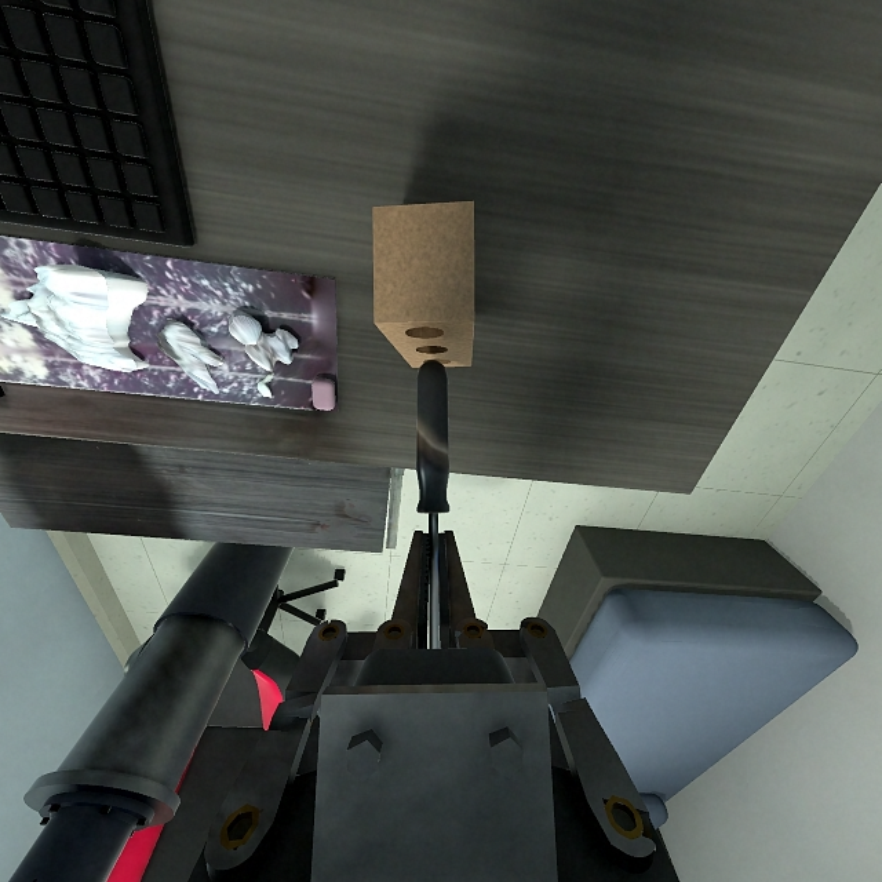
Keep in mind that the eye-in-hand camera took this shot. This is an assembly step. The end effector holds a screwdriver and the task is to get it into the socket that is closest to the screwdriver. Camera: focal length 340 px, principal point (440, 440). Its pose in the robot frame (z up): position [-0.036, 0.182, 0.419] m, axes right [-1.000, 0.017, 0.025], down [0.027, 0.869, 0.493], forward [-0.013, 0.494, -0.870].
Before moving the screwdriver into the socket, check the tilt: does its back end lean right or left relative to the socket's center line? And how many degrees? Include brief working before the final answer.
Leading end at (432, 361)
50 mm back along its center line: (432, 443)
If it were straight, that would be at (432, 445)
The difference has a component of 0.1 px left
At about 1.73 px/mm, that's 0.1 / 1.73 = 0.1 mm
Its back end leans asin(0.1 / 50) = 0° that way
Final answer: 0 degrees

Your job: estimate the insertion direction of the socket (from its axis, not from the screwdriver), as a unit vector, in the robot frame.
[-0.02, -0.88, -0.47]

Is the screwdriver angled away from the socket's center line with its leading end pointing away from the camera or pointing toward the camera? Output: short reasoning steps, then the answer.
If it were straight, the screwdriver would be seen about 78° from end-on
It's seen about 63° from end-on
Its back end leans 78 - 63 = 15° toward the camera, so its leading end points away from the camera
Final answer: Away

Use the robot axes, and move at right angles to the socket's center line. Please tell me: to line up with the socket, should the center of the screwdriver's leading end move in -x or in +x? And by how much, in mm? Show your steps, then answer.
Move right ≈ -0.1 mm, along [-1.00, 0.02, 0.00]
Move away from the camera ≈ 6.1 mm, along [0.01, 0.47, -0.88]
x: -0.1 × -1.0 + 6.1 × 0.01 = 0.2 mm
Final answer: +x, 0.2 mm

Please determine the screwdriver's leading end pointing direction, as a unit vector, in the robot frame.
[-0.02, -0.73, -0.69]
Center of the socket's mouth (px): (431, 349)
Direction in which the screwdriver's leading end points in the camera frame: [-0.01, -0.97, 0.24]
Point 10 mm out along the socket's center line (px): (432, 366)
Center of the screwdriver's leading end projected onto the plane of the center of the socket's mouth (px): (432, 347)
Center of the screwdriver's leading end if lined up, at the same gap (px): (432, 363)
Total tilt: 15 degrees
